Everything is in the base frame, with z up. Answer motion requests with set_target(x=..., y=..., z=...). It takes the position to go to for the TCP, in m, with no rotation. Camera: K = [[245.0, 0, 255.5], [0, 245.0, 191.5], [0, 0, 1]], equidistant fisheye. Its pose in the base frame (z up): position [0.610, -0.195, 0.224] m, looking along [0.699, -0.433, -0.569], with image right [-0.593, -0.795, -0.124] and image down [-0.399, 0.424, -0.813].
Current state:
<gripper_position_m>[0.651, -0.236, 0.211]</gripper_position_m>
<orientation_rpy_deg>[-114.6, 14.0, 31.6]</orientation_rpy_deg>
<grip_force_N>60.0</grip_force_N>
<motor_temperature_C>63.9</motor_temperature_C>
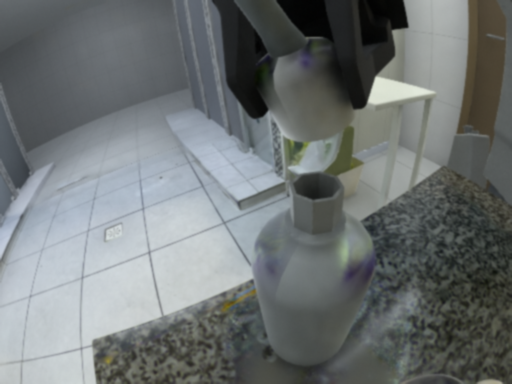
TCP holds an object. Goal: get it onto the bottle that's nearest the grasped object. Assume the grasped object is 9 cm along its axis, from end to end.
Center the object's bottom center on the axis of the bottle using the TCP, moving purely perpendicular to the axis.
set_target(x=0.651, y=-0.236, z=0.211)
